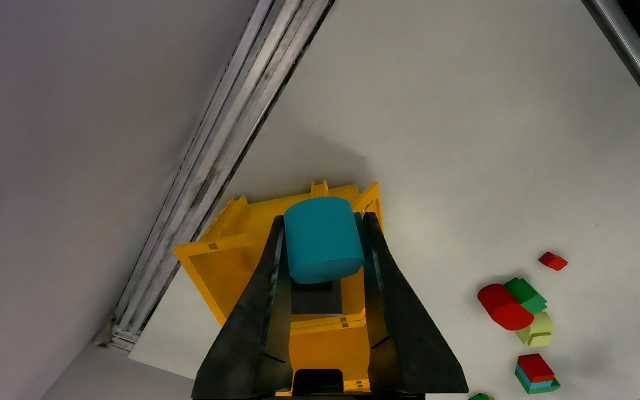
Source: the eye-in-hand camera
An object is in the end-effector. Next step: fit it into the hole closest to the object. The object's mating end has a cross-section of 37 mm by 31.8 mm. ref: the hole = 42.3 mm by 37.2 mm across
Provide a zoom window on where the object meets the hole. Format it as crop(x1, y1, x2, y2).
crop(270, 190, 450, 370)
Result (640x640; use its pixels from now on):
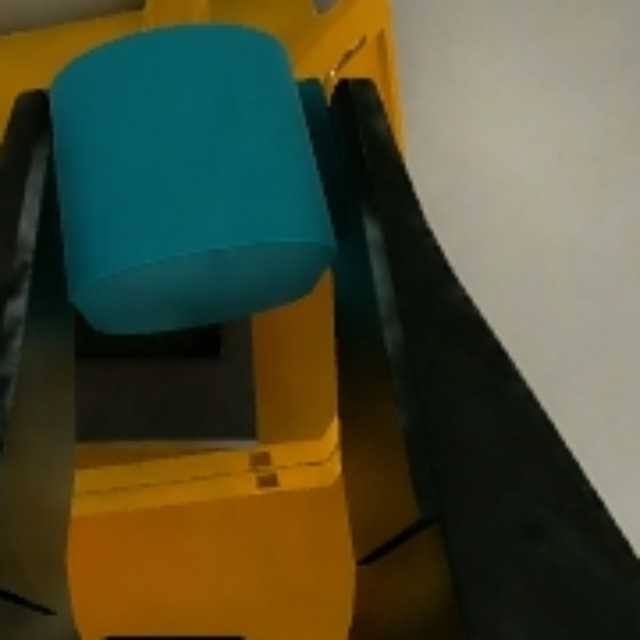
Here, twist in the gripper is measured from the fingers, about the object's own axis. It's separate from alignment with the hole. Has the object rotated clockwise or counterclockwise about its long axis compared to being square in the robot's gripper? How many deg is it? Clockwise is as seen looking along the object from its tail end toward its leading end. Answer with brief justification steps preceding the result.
Across its leading end, its midline runs from [152, 249] to [228, 236]
Square in the fingers, that would run from [152, 243] to [228, 242]
So it's rolled about 9° counterclockwise
Final answer: counterclockwise, 9 degrees
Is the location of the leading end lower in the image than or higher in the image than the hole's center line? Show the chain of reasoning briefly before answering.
Leading end at [190, 243], hole at [140, 286]
Gap along the axis ≈ 66.3 mm
Pushed straight in, it lands at [197, 320]
Its miss has a component of 34.0 px toward the bottom of the picture
Scale that way ≈ 3.79 px/mm
Offset = 34.0 / 3.79 = 9.0 mm
Final answer: lower
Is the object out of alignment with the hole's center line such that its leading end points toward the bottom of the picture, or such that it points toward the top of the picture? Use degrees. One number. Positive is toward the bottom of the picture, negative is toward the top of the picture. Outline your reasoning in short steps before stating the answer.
Leading end at [190, 243]
50 mm back along its center line: [185, 164]
If it were straight, that would be at [181, 138]
The difference has a component of 25.4 px toward the bottom of the picture
At about 6.28 px/mm, that's 25.4 / 6.28 = 4.0 mm
Its tail end leans asin(4.0 / 50) = 5° that way, so its leading end points toward the top of the picture
Final answer: -5
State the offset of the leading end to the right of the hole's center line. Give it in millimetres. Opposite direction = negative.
15.3
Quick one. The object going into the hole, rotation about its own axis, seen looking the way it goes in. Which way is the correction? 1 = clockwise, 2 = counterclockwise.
1
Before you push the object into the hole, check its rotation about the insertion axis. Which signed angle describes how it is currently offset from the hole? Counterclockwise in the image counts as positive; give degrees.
+9°
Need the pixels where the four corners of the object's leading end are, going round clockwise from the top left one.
[141, 173], [213, 161], [244, 318], [165, 332]
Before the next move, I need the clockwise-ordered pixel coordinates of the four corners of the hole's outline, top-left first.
[67, 222], [216, 219], [221, 357], [59, 360]
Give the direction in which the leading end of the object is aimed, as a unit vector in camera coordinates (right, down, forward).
[0.03, 0.45, 0.89]
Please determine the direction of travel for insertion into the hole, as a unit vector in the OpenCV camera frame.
[0.04, 0.52, 0.85]
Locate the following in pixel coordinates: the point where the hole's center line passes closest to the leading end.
[115, 201]
